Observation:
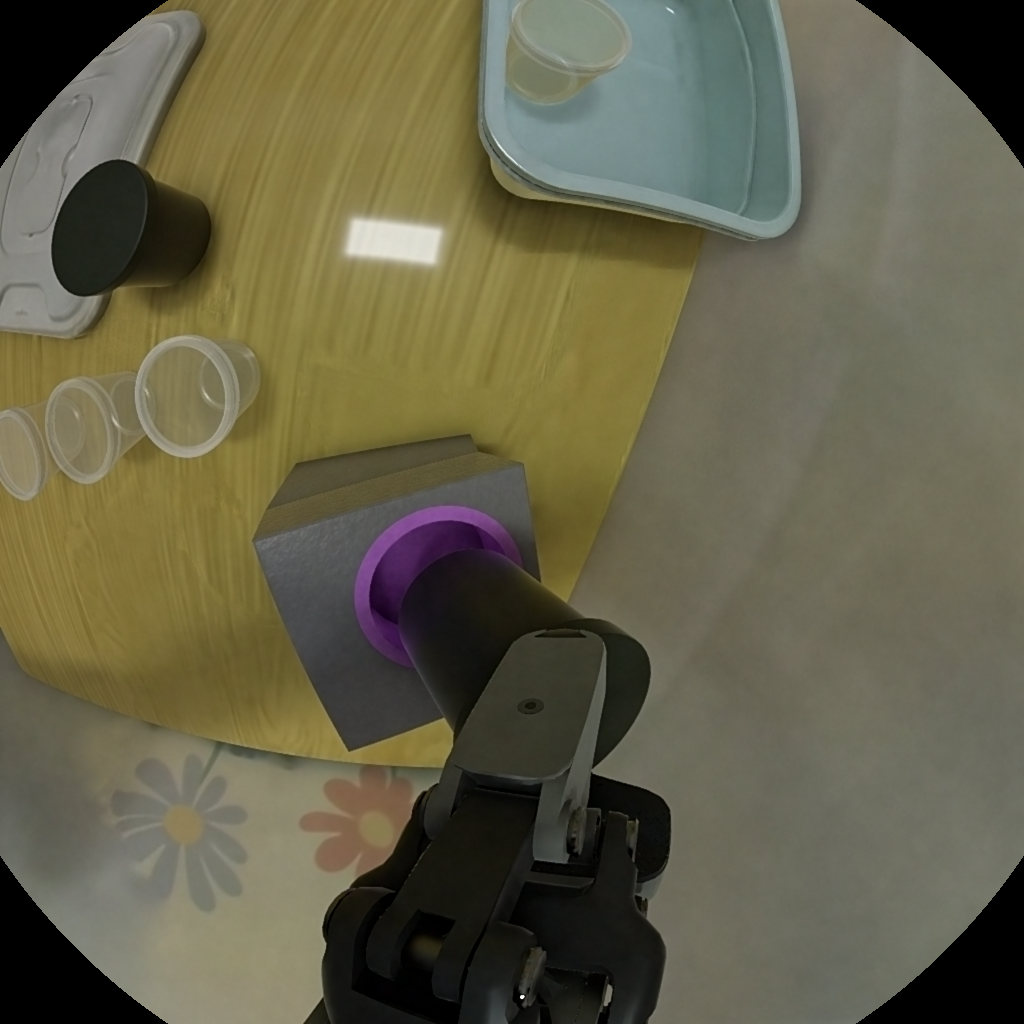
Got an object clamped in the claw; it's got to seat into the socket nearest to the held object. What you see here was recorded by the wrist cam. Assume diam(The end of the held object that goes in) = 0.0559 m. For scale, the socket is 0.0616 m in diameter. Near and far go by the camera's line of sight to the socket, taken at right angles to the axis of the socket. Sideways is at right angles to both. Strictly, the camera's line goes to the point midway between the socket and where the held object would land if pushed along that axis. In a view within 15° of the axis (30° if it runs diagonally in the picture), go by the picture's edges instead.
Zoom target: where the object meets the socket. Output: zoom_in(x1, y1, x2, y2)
zoom_in(340, 450, 610, 720)
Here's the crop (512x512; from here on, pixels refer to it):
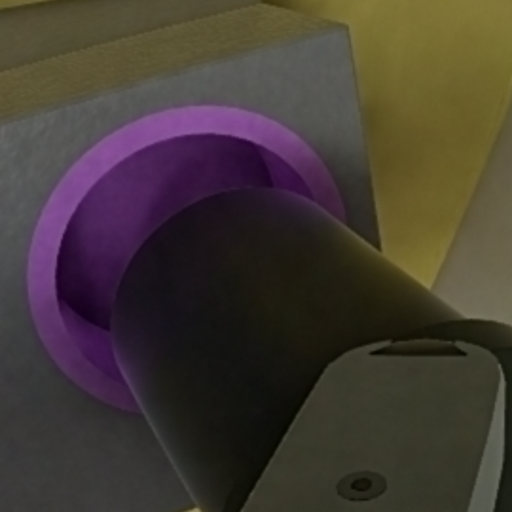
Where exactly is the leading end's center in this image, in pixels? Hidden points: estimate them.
x=233, y=304
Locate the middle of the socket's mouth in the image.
x=197, y=272
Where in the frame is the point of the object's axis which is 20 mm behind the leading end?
x=274, y=352
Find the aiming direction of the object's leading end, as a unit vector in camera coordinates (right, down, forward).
[-0.49, -0.28, 0.83]
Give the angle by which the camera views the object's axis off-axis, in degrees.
38°
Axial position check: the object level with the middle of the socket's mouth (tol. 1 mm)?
no
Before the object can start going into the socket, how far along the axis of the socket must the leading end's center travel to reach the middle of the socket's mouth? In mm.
6.7 mm
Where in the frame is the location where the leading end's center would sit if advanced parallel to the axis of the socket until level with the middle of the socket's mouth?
x=222, y=291
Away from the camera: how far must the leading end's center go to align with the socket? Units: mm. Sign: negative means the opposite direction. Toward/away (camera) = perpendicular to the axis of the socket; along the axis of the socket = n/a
-7.9
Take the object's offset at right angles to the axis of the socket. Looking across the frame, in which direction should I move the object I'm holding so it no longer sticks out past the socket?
To the left.
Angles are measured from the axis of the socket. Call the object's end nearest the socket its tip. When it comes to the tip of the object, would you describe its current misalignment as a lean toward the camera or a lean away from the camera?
Toward
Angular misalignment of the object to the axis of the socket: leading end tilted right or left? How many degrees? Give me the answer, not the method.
0°
